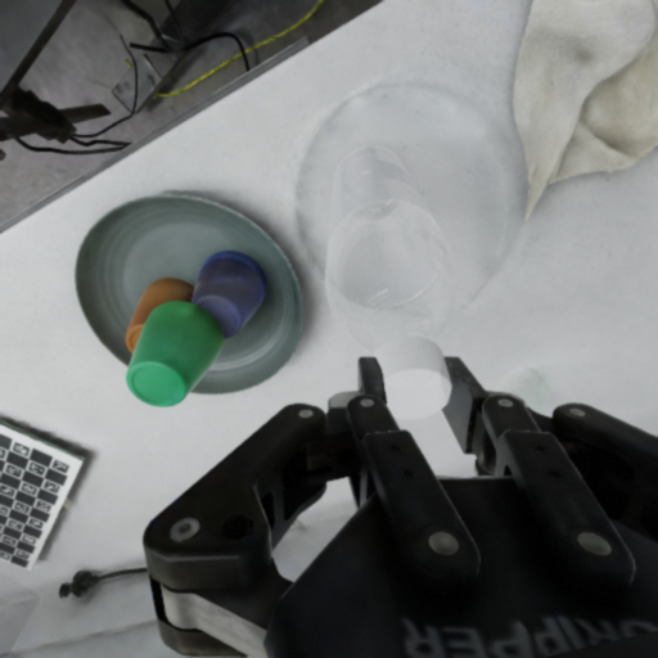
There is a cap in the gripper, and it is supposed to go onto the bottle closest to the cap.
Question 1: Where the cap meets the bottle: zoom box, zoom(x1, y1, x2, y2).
zoom(340, 260, 480, 400)
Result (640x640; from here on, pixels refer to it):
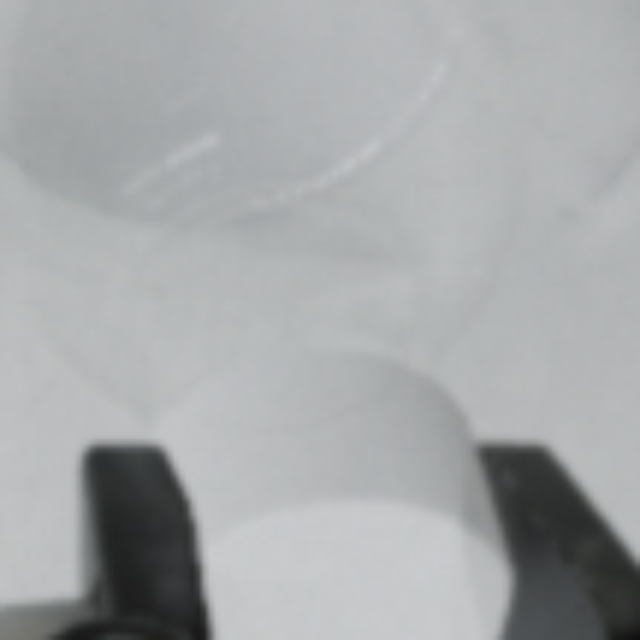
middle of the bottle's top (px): (280, 341)
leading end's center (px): (305, 473)
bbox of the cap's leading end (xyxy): [138, 350, 473, 583]
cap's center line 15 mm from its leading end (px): (331, 601)
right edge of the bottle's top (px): (454, 307)
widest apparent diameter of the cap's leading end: 338 px
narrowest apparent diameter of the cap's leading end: 229 px
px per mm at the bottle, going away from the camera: 8.5
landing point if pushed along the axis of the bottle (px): (280, 355)
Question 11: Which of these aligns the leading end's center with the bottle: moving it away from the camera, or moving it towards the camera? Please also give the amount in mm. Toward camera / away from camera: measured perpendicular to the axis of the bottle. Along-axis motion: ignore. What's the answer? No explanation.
towards, 2 mm
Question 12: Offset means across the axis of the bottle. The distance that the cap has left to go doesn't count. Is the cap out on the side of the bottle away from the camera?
Yes
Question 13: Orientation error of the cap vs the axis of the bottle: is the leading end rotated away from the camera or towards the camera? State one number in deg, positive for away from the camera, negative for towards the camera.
-8
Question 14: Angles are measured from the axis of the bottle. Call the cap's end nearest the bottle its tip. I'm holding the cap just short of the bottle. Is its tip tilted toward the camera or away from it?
Toward the camera.
